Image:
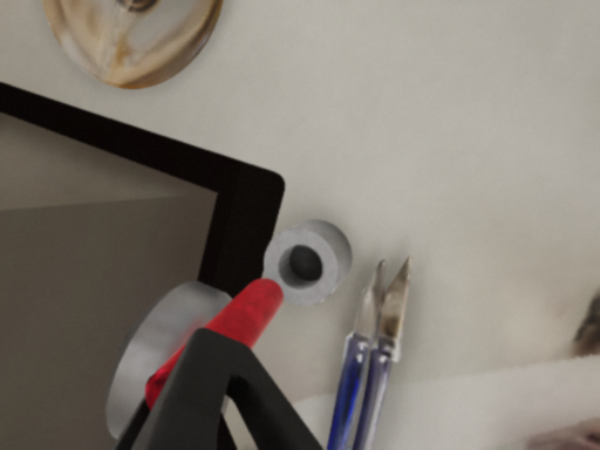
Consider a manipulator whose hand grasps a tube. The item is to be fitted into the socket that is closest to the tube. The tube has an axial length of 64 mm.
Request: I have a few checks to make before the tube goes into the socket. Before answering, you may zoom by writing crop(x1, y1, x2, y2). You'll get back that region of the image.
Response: crop(160, 210, 320, 370)
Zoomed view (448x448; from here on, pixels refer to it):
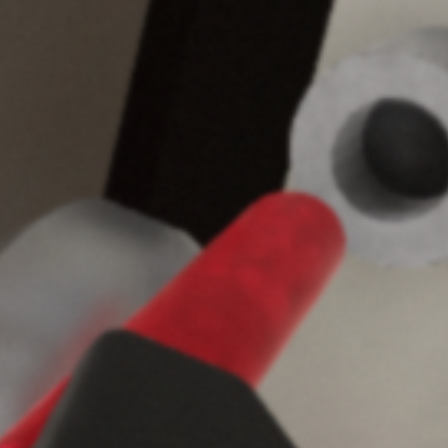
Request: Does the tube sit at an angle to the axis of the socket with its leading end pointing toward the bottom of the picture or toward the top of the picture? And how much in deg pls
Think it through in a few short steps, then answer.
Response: Leading end at (291, 241)
20 mm back along its center line: (228, 314)
If it were straight, that would be at (212, 299)
The difference has a component of 12.8 px toward the bottom of the picture
At about 9.25 px/mm, that's 12.8 / 9.25 = 1.4 mm
Its tail end leans asin(1.4 / 20) = 4° that way, so its leading end points toward the top of the picture
Answer: 4 deg up
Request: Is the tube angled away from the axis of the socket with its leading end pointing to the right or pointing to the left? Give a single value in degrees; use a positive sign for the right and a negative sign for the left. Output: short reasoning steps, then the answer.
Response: Leading end at (291, 241)
20 mm back along its center line: (228, 314)
If it were straight, that would be at (212, 299)
The difference has a component of 15.3 px to the right
At about 8.91 px/mm, that's 15.3 / 8.91 = 1.7 mm
Its tail end leans asin(1.7 / 20) = 5° that way, so its leading end points to the left
Answer: -5
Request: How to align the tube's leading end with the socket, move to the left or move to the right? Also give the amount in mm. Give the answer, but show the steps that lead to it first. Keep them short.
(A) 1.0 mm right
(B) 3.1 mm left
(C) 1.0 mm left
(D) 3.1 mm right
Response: Leading end at (291, 241), socket at (392, 161)
Gap along the axis ≈ 31.8 mm
Pushed straight in, it lands at (385, 172)
Its miss has a component of 6.6 px to the left
Scale that way ≈ 6.94 px/mm
Offset = 6.6 / 6.94 = 1.0 mm
Answer: A
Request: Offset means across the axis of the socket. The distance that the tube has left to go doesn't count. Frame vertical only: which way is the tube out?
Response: Toward the bottom
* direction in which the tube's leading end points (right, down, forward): [0.25, -0.24, 0.94]
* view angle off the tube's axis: 29 deg
